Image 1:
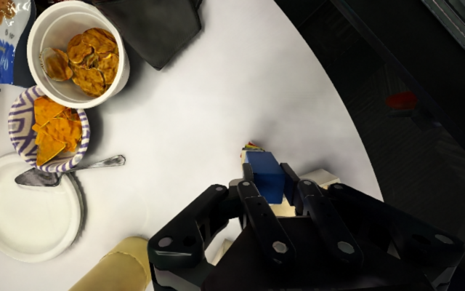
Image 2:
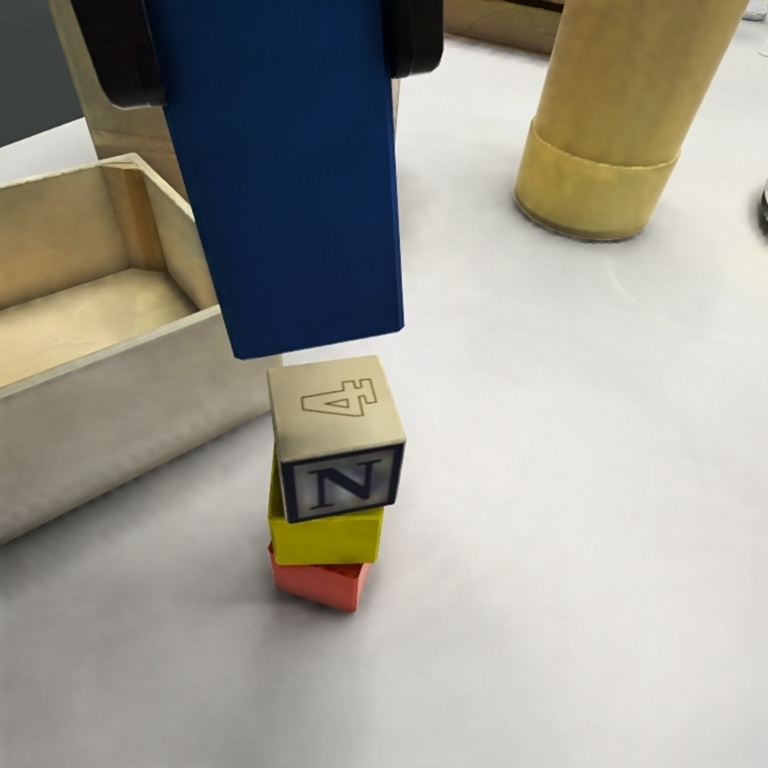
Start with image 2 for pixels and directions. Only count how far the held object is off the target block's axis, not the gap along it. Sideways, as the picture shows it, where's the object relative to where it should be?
Too far left

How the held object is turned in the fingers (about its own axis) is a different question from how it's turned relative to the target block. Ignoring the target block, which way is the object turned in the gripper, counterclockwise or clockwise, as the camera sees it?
It's turned clockwise in the gripper.

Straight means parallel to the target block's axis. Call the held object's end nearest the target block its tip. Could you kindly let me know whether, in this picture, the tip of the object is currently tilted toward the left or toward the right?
The tip is tilted toward the right.

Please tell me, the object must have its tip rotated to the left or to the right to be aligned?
To the left.

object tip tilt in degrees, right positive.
7

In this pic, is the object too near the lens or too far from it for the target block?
Too near

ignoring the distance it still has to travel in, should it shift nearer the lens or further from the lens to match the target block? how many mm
further from the lens, 5 mm

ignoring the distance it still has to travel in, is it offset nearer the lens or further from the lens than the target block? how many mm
nearer the lens, 5 mm

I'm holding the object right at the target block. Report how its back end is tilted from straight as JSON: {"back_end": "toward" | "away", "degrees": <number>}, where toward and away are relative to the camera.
{"back_end": "away", "degrees": 10}

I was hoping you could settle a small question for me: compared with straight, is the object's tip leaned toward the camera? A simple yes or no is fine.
Yes
